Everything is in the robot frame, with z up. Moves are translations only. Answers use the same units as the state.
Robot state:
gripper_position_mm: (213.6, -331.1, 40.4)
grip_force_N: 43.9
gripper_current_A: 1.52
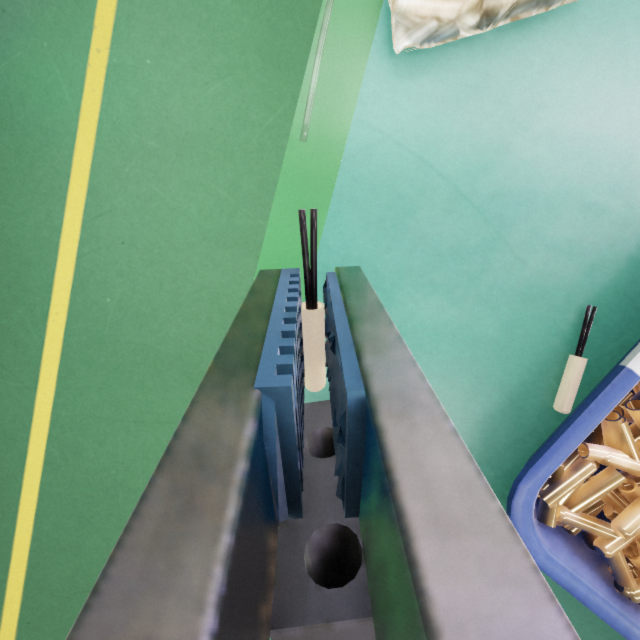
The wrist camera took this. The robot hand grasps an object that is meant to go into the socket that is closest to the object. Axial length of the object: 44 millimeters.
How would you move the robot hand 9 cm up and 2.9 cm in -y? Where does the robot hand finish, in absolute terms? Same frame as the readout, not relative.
(213.6, -360.1, 130.4)
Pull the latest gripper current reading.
1.52 A
